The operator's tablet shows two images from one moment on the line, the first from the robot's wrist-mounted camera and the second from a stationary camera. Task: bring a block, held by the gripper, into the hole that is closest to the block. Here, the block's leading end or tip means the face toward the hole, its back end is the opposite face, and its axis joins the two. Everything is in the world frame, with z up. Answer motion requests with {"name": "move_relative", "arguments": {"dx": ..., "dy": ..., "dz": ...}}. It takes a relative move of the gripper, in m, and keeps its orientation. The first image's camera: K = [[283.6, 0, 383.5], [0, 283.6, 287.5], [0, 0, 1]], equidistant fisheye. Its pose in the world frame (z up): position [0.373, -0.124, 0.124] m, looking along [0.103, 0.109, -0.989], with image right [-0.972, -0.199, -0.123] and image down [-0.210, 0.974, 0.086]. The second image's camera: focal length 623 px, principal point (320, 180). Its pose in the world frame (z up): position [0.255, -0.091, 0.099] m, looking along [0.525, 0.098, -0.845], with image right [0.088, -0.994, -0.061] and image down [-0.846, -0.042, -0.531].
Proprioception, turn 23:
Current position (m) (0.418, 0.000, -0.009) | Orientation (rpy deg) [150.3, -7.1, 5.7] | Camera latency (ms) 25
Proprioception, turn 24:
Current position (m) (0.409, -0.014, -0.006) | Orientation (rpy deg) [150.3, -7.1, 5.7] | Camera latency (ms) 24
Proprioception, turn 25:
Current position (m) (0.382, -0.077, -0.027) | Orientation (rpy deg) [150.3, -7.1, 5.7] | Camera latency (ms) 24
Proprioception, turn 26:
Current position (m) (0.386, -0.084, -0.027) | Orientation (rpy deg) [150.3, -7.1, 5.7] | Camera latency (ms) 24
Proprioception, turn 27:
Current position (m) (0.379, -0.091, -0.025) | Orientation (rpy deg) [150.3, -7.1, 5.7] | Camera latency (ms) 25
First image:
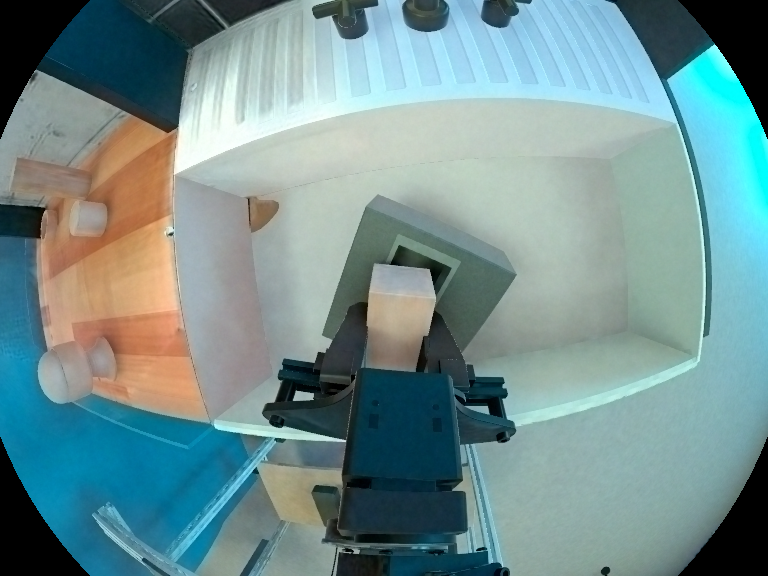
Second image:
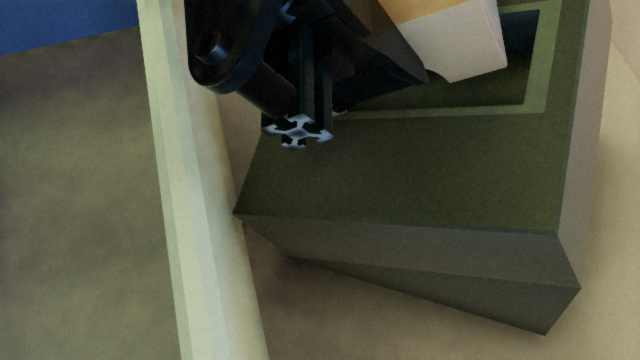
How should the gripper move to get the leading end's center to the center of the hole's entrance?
{"name": "move_relative", "arguments": {"dx": -0.003, "dy": -0.007, "dz": 0.000}}
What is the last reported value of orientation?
[150.3, -7.1, 5.7]
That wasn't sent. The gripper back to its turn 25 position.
{"name": "move_relative", "arguments": {"dx": 0.003, "dy": 0.014, "dz": -0.002}}
